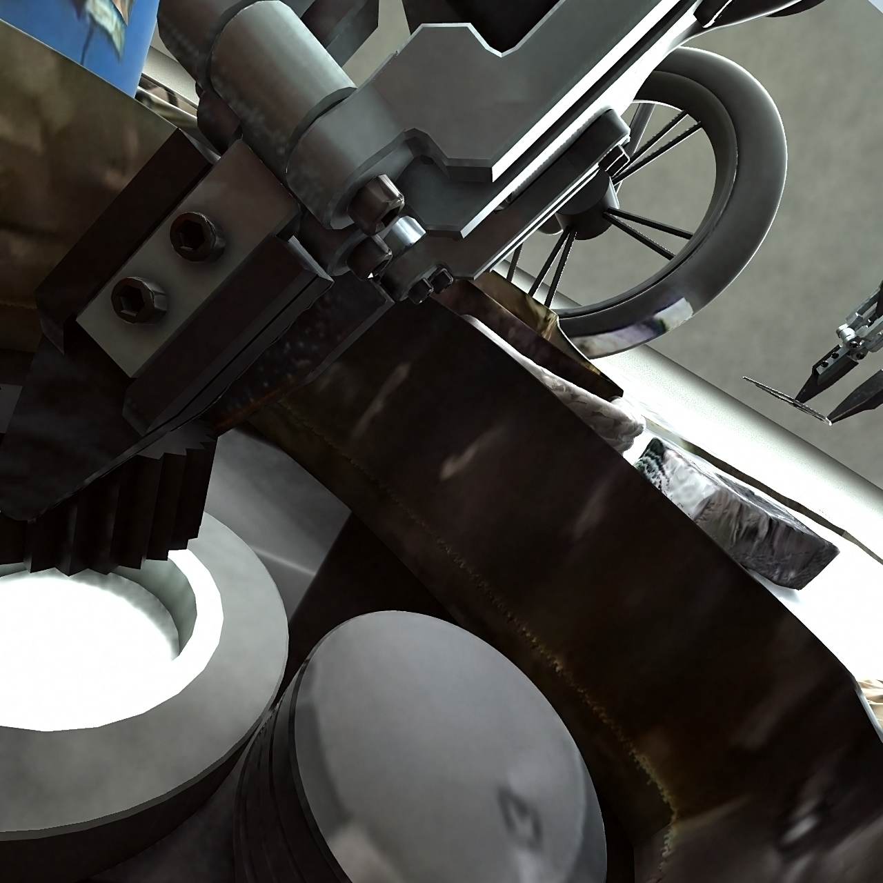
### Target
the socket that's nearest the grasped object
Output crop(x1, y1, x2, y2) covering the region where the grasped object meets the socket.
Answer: crop(0, 443, 440, 883)
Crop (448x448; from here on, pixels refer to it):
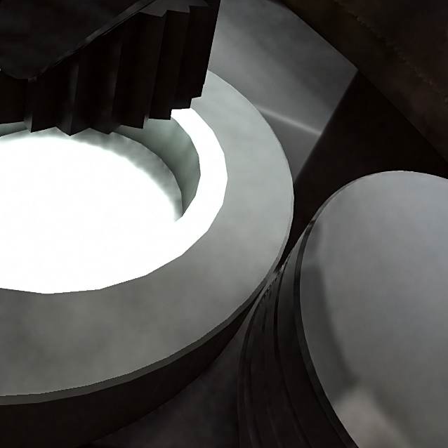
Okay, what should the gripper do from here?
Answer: Tilt the grasped object's tail end 9 degrees right and 11 degrees closer to the camera, pivoting on its leading end. Shift the grasped object 4.1 mm right and 3.7 mm closer to the camera. Then slide it straight in.
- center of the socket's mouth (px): [84, 160]
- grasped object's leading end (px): [89, 76]
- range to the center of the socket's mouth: 13.3 cm
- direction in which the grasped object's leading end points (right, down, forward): [-0.28, 0.92, 0.25]
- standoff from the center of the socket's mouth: 17.5 mm
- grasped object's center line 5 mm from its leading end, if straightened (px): [97, 55]
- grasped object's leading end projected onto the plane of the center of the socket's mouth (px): [66, 143]
